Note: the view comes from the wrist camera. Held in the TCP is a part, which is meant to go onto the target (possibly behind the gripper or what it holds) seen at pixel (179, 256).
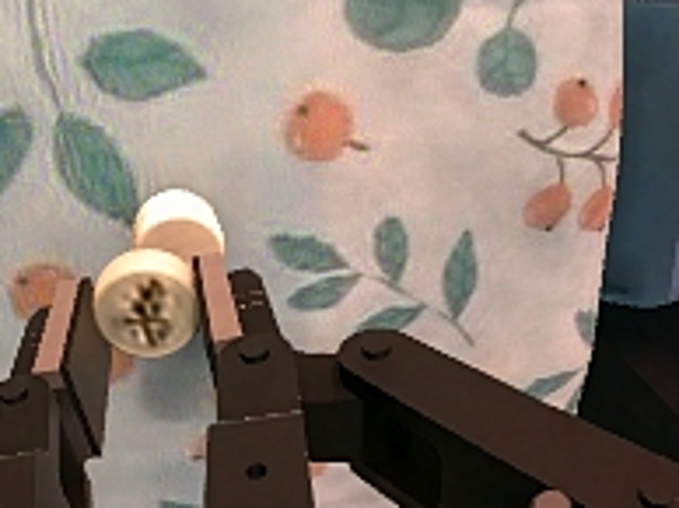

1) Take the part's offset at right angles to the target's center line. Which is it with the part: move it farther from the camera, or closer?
Move it farther from the camera, 2.3 mm.

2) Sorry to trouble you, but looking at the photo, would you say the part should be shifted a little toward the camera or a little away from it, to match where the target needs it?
away
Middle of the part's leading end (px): (148, 293)
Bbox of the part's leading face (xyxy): [97, 247, 200, 337]
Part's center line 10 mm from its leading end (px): (148, 316)
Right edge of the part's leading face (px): (200, 292)
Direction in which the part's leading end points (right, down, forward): [-0.08, -0.29, 0.95]
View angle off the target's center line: 27°
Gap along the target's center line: 23.2 mm
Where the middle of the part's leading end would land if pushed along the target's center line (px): (149, 249)
